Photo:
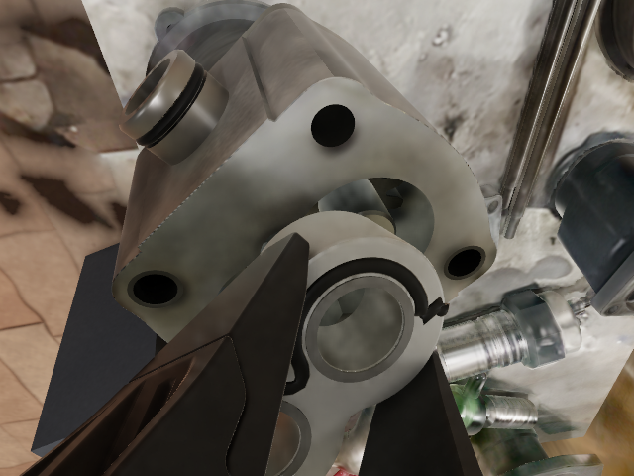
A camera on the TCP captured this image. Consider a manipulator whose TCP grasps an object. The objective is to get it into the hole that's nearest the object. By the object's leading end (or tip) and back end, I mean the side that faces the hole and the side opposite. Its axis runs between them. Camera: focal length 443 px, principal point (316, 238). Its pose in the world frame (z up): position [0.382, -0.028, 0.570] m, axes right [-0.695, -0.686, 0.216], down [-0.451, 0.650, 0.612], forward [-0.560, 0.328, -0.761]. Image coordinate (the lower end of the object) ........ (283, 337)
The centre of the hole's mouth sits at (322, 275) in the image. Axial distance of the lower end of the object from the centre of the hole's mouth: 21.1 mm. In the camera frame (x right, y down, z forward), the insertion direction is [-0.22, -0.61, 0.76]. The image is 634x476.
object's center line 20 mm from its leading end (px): (305, 383)
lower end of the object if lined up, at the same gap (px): (340, 329)
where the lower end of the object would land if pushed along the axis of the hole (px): (271, 280)
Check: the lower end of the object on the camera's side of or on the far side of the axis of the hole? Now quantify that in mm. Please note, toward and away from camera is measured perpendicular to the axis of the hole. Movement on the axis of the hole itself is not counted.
camera's side, 3.4 mm
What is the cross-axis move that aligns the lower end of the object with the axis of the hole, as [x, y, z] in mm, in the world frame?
[-11.5, -10.0, 0.0]
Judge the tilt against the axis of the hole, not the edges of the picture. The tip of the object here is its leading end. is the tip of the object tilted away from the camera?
yes
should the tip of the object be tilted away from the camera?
no
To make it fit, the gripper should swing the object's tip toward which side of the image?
Right
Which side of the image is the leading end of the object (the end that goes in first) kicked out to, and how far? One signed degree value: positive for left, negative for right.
9°
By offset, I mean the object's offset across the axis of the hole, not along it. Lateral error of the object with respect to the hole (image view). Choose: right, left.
Left
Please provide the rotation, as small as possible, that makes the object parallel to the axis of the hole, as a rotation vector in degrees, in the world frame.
[-19, -9, 0]
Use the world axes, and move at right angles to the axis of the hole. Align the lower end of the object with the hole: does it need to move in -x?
yes
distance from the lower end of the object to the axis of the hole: 15.2 mm
